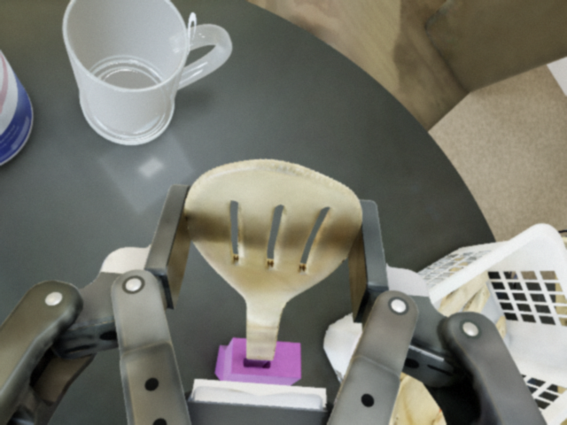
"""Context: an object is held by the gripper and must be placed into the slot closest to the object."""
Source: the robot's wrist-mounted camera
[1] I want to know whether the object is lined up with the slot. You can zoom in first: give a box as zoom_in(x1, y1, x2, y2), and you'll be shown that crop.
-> zoom_in(220, 290, 320, 390)
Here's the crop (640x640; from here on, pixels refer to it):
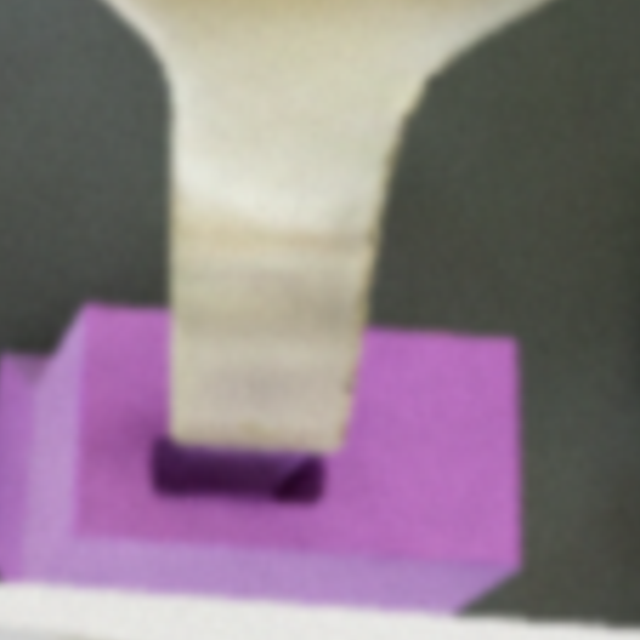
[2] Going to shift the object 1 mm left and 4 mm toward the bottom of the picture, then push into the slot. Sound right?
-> No. Swing the object's rear end 11 degrees right and 5 degrees toward the top of the picture, pivoting on its leading end. Then make that move, and slide it straight in.
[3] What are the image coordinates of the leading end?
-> (257, 427)
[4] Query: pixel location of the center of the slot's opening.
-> (238, 470)
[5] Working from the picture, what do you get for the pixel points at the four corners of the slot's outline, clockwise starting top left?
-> (151, 434), (326, 447), (325, 506), (148, 494)
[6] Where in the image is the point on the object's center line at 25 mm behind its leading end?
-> (262, 394)
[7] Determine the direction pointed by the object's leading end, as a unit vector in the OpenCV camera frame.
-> [-0.08, 0.46, 0.88]
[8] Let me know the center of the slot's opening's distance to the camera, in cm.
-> 41.4 cm
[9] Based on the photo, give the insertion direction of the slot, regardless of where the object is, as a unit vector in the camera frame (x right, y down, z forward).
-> [-0.27, 0.52, 0.81]
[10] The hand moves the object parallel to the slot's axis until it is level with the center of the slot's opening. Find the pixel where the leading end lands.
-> (243, 442)
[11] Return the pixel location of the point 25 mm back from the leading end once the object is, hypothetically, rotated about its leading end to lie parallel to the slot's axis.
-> (300, 379)
